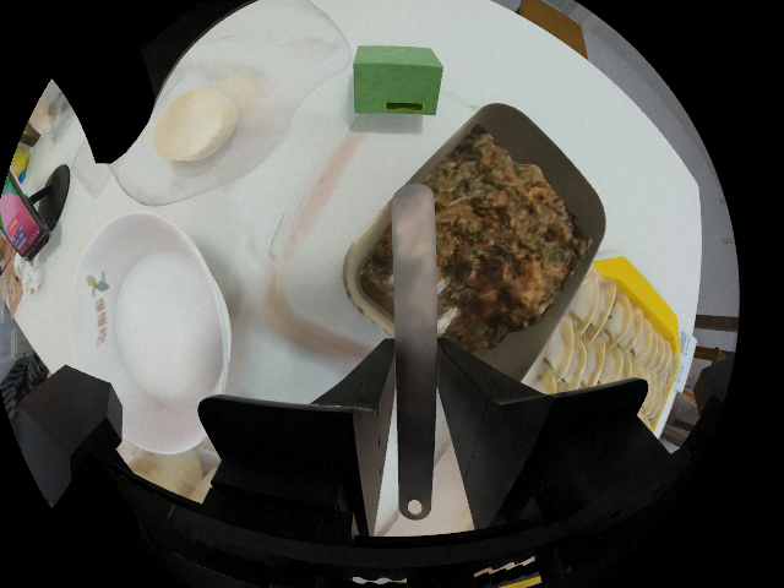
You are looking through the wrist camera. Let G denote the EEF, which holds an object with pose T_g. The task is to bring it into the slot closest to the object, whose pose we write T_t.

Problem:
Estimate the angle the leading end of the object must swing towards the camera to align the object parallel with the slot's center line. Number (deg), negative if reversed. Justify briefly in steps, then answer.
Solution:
If it were straight, the object would be seen about 42° from end-on
It's seen about 47° from end-on
Its tail end leans 47 - 42 = 5° away from the camera, so its leading end points towards the camera
=> -5
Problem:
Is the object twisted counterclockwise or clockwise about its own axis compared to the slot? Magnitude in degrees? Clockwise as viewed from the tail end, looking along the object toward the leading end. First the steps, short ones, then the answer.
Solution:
Across its leading end, its midline runs from (401, 185) to (422, 182)
Matched to the slot, that would run from (401, 183) to (422, 184)
So it's rolled about 19° counterclockwise
=> counterclockwise, 19 deg
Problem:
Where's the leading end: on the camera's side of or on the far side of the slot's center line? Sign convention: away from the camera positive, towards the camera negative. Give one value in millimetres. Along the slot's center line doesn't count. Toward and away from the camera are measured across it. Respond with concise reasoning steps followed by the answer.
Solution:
Leading end at (411, 183), slot at (404, 106)
Gap along the axis ≈ 85.1 mm
Pushed straight in, it lands at (401, 110)
Its miss has a component of 3.4 px away from the camera
Scale that way ≈ 1.17 px/mm
Offset = 3.4 / 1.17 = 2.9 mm
=> 2.9
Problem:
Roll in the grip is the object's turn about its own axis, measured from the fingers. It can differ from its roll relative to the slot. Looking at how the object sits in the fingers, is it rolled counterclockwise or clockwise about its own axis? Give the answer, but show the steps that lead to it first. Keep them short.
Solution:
Across its leading end, its midline runs from (401, 185) to (422, 182)
Square in the fingers, that would run from (401, 183) to (422, 184)
So it's rolled about 16° counterclockwise
=> counterclockwise
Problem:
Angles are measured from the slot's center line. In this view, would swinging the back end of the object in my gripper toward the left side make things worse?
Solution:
Yes
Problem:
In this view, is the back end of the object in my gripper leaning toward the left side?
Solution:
Yes
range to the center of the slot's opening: 21.3 cm
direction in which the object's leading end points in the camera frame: [0.01, -0.94, 0.34]
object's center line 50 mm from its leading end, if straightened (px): (421, 268)
